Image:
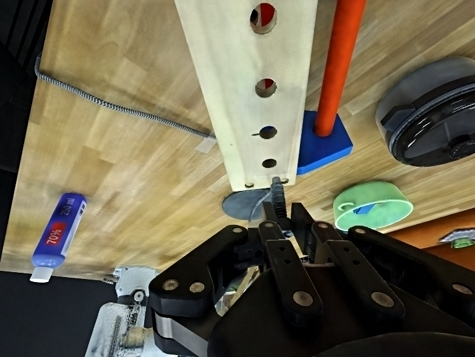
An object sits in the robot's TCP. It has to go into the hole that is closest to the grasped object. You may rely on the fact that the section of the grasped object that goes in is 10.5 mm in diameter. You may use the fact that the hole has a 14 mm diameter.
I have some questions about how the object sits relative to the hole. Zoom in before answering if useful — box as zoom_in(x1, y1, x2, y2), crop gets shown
zoom_in(210, 120, 310, 220)
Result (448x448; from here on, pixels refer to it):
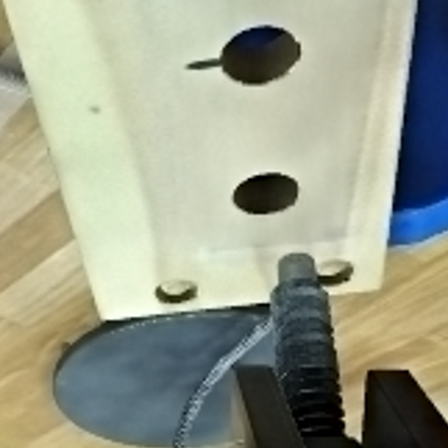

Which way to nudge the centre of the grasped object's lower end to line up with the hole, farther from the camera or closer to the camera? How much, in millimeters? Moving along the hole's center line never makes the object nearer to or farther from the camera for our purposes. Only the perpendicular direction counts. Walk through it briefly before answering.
Leading end at [295, 262], hole at [266, 195]
Gap along the axis ≈ 22.2 mm
Pushed straight in, it lands at [280, 175]
Its miss has a component of 17.5 px closer to the camera
Scale that way ≈ 2.97 px/mm
Offset = 17.5 / 2.97 = 5.9 mm
Final answer: 5.9 mm farther

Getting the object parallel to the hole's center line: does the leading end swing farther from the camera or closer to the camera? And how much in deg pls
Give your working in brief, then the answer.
If it were straight, the object would be seen about 56° from end-on
It's seen about 55° from end-on
Its tail end leans 56 - 55 = 1° closer to the camera, so its leading end points farther from the camera
Final answer: 1° closer

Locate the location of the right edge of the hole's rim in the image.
[299, 189]

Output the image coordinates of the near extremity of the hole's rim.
[262, 174]

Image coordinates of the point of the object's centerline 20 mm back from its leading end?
[305, 350]

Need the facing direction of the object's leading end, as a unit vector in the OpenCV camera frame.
[0.01, -0.81, 0.58]

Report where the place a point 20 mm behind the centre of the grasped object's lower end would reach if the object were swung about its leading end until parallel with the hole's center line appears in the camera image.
[311, 351]

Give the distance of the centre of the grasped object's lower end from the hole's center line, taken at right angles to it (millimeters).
6.9
